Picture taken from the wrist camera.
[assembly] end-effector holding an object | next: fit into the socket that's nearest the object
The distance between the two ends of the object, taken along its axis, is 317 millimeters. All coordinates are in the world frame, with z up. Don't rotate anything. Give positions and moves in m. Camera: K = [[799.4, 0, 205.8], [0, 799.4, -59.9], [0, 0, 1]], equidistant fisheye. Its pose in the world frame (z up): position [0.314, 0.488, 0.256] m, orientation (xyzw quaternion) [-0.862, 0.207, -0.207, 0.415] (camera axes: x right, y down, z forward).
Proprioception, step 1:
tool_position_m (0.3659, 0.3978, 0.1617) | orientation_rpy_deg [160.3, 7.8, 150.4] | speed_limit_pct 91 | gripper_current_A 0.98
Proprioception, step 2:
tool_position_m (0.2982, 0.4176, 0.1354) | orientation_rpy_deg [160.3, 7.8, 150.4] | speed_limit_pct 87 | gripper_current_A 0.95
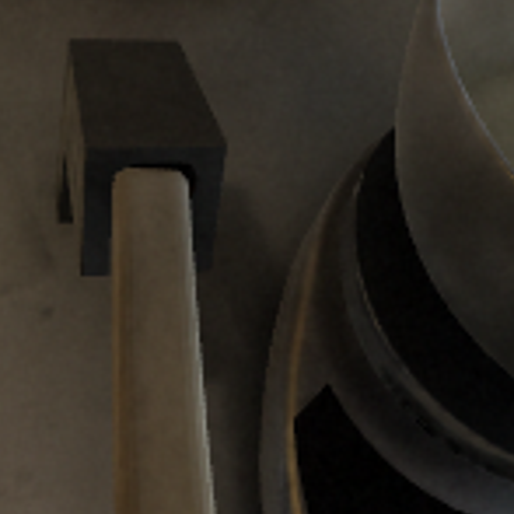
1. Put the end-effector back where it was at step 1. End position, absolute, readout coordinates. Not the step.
(0.3659, 0.3978, 0.1617)

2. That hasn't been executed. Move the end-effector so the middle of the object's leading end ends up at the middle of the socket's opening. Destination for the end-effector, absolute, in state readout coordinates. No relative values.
(0.3022, 0.4188, 0.1288)
